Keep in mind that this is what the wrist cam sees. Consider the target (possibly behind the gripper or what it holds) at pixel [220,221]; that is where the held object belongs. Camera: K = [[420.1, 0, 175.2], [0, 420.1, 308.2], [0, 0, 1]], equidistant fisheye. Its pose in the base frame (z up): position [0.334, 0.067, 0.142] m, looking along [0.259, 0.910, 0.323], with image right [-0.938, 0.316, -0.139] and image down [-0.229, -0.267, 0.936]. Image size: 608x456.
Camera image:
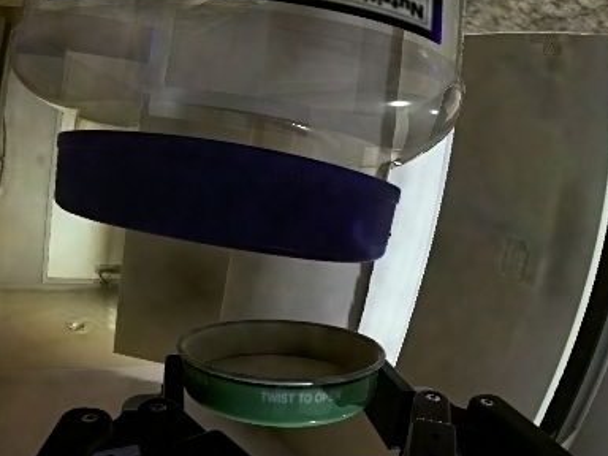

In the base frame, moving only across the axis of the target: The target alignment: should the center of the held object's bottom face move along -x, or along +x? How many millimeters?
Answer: 30.1 mm +x
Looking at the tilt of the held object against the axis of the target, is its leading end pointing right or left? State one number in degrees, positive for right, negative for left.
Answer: -9.8
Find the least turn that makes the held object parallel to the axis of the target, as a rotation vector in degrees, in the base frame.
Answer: [-5, 10, 0]
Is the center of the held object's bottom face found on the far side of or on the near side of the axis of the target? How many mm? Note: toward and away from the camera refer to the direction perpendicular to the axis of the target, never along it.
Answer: Unclear from this view: somewhere between 11.0 mm to the near side and 5.0 mm to the far side. I'd look again from closer, or from another side.
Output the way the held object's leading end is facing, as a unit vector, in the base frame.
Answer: [0.18, 0.08, -0.98]
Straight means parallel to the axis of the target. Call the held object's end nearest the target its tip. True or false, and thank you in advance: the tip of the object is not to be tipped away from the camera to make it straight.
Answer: True
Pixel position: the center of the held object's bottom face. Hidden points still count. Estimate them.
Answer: [281, 342]
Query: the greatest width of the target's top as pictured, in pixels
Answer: 327
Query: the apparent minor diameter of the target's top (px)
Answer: 40
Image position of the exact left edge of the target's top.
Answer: [73, 198]
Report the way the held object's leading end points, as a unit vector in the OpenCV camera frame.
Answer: [-0.01, -0.98, -0.20]
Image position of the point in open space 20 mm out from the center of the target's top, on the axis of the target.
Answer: [211, 275]
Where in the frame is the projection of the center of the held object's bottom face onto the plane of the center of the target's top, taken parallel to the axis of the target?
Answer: [304, 239]
